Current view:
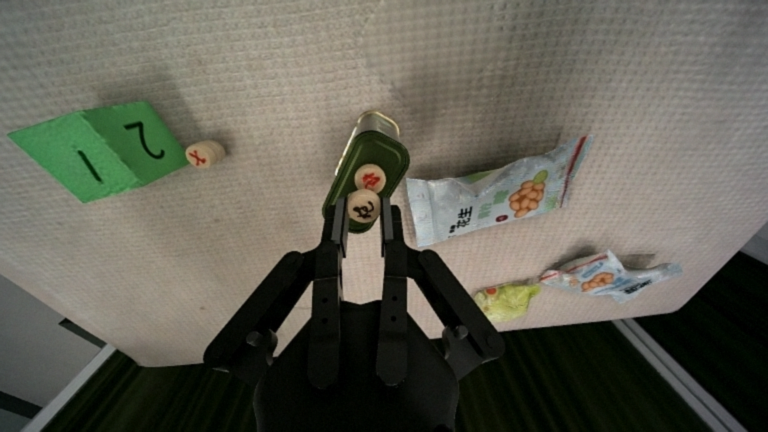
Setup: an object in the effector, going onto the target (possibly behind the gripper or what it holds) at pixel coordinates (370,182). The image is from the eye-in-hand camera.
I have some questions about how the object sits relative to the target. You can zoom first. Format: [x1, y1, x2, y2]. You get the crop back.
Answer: [310, 140, 410, 240]
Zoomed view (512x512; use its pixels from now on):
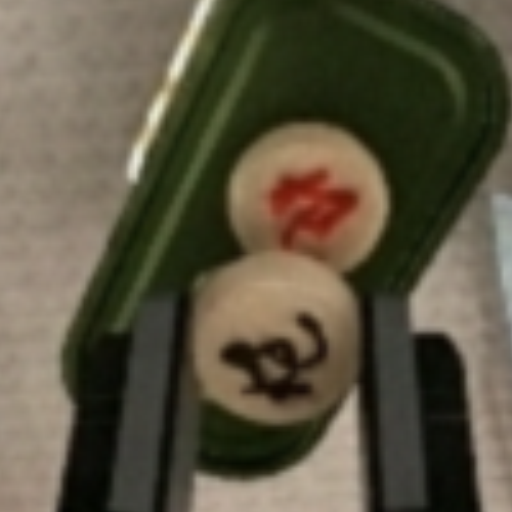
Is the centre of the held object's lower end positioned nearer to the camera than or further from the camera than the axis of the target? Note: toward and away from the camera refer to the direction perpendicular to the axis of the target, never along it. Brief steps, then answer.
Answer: Leading end at (278, 320), target at (307, 216)
Gap along the axis ≈ 17.7 mm
Pushed straight on, it lands at (282, 264)
Its miss has a component of 49.3 px further from the camera
Scale that way ≈ 5.8 px/mm
Offset = 49.3 / 5.8 = 8.5 mm
Final answer: further
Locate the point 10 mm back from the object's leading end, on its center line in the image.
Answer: (276, 357)
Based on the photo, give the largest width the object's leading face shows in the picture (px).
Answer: 163 px
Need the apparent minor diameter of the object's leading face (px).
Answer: 140 px
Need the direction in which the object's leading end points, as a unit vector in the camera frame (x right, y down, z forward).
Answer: [-0.04, -0.55, 0.83]
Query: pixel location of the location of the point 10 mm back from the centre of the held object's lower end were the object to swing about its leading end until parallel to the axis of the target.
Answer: (276, 357)
